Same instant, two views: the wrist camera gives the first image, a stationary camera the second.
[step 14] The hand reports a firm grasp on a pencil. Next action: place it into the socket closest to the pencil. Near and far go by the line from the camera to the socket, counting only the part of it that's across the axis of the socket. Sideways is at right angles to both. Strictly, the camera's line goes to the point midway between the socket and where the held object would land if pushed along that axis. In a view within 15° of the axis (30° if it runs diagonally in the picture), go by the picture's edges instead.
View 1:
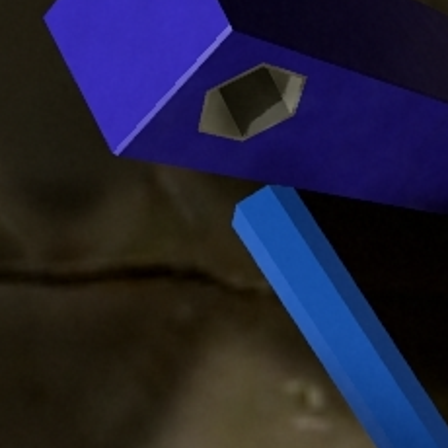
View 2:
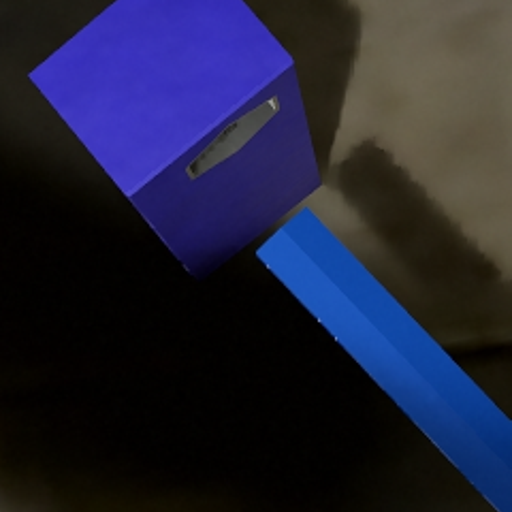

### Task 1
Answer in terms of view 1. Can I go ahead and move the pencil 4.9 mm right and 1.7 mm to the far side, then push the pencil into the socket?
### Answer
No. Tilt the pencil's back end 5.7 degrees left, pivoting on its leading end. Then make that move, and slide it straight in.
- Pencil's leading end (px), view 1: [262, 205]
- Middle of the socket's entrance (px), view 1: [252, 103]
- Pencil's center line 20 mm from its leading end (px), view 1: [346, 335]
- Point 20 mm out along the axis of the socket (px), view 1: [320, 236]
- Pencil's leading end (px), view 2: [281, 231]
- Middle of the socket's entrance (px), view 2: [232, 138]
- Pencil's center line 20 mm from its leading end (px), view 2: [393, 349]
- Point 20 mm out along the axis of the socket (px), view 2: [333, 258]
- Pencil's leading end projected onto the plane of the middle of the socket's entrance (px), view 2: [211, 147]
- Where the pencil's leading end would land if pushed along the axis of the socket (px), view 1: [214, 111]

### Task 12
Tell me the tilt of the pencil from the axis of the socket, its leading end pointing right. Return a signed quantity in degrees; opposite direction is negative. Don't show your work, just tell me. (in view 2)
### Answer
-3.5

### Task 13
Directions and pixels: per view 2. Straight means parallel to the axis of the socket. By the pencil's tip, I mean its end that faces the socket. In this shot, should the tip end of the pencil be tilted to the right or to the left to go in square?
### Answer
It should be tilted to the right.
